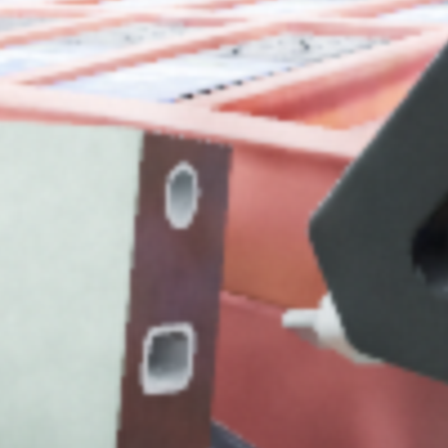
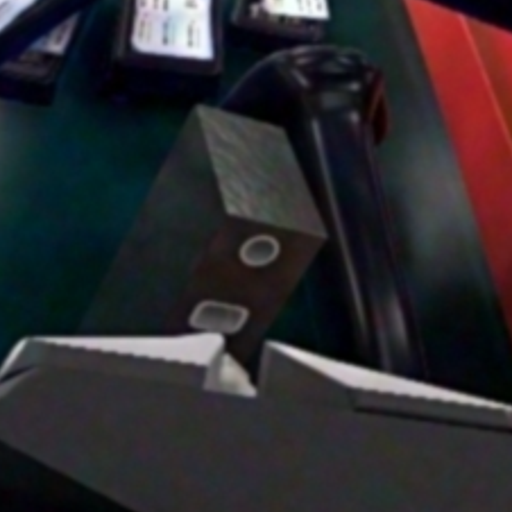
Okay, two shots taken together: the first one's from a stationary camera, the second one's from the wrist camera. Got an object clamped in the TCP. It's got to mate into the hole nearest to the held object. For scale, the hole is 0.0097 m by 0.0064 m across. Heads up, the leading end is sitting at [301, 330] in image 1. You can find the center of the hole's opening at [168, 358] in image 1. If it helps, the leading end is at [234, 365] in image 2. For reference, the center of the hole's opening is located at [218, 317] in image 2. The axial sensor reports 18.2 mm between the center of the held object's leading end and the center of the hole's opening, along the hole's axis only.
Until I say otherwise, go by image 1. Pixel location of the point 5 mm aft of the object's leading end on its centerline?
[334, 329]
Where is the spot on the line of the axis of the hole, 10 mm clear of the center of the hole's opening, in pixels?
[243, 369]
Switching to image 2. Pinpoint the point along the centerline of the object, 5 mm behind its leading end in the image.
[234, 381]
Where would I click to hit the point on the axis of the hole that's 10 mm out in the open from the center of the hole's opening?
[227, 354]
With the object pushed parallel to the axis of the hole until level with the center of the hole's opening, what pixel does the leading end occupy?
[217, 296]
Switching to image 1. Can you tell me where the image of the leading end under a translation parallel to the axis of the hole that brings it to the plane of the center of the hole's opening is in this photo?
[160, 312]
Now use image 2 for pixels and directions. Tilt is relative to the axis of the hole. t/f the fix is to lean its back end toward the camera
false
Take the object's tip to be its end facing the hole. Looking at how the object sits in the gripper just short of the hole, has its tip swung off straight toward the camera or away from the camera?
Its tip has swung 18° away from the camera.
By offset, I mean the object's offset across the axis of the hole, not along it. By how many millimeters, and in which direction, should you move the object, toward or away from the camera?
6.3 mm away from the camera
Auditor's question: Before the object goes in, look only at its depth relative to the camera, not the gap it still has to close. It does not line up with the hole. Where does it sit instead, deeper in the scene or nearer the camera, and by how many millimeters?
Nearer the camera, 6.3 mm
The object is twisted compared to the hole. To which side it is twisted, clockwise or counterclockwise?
Clockwise
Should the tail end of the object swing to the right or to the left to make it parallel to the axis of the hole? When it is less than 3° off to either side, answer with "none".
Right
